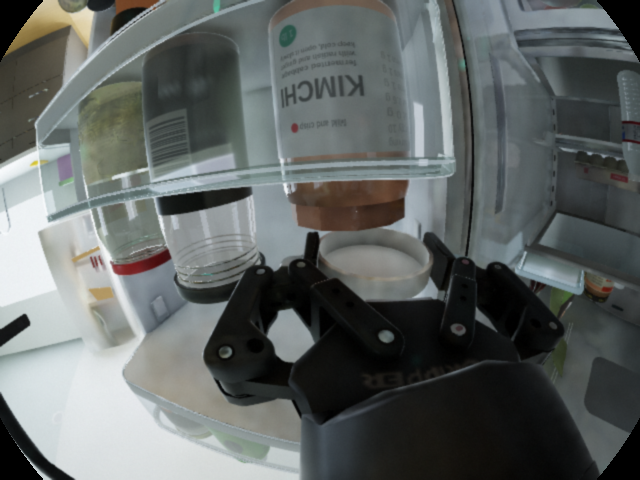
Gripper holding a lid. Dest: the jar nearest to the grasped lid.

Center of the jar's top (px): (348, 213)
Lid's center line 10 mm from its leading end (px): (373, 261)
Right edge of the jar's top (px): (404, 212)
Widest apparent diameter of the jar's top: 111 px
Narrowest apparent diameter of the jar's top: 29 px
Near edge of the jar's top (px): (345, 231)
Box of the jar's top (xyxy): [293, 202, 404, 231]
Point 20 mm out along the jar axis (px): (350, 245)
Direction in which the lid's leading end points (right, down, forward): [0.00, -0.91, -0.41]
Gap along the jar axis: 21.5 mm
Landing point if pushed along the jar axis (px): (374, 213)

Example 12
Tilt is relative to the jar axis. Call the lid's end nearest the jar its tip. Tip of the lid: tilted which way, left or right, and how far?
5° to the right

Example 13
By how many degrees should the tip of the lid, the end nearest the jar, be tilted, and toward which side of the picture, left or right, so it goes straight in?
5° to the left

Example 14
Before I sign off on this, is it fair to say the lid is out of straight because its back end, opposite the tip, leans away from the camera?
Yes

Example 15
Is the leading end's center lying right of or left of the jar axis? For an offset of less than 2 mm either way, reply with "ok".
Right

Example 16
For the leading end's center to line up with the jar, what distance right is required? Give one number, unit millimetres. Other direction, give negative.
-15.1

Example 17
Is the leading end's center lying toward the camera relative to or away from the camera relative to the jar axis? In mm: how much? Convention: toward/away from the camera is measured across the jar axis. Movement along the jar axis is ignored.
Unclear from this view: somewhere between 5.0 mm toward and 5.0 mm away. A closer look or another angle would help.
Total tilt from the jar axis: 7 deg
